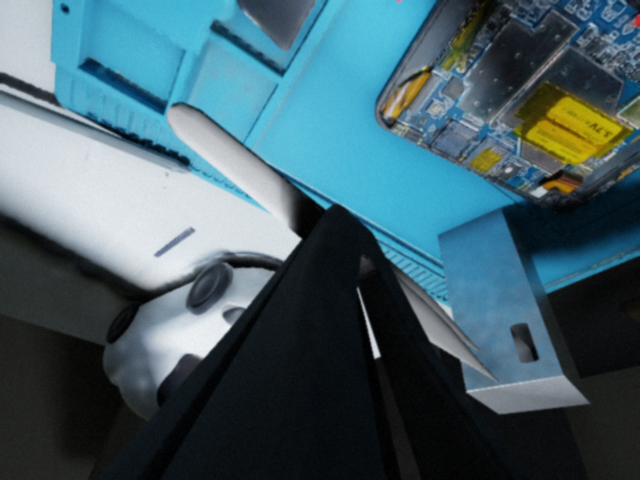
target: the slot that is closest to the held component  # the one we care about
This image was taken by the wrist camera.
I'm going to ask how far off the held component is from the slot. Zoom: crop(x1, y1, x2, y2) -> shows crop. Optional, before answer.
crop(390, 280, 590, 480)
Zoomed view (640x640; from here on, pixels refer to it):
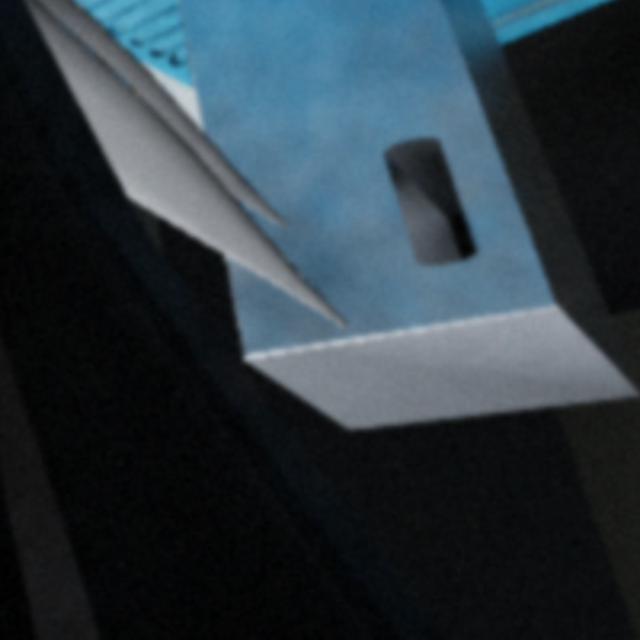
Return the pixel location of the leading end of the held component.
(317,275)
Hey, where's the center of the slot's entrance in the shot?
(427,199)
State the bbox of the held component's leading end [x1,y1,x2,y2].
[284, 224, 352, 330]
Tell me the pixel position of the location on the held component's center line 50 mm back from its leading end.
(96,99)
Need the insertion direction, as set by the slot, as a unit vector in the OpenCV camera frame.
[0.68, 0.53, 0.51]
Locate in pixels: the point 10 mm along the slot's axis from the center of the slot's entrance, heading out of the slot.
(397,168)
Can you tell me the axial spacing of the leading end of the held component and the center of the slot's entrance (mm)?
12 mm
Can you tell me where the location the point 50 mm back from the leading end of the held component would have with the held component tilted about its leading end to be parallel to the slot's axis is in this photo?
(95,95)
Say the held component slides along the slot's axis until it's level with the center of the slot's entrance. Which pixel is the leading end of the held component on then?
(358,308)
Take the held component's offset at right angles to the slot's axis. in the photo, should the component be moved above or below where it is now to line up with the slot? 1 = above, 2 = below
1
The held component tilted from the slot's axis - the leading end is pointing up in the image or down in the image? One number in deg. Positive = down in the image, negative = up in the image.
0
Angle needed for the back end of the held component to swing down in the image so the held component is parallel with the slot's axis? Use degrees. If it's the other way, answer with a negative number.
0
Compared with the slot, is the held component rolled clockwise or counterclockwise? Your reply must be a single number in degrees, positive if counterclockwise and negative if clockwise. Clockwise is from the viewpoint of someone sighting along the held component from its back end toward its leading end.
18
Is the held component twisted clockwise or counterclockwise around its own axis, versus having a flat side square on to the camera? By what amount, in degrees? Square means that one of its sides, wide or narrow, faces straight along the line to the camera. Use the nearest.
Clockwise, 21°
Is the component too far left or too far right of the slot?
left
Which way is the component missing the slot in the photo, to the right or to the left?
It's missing it to the left.
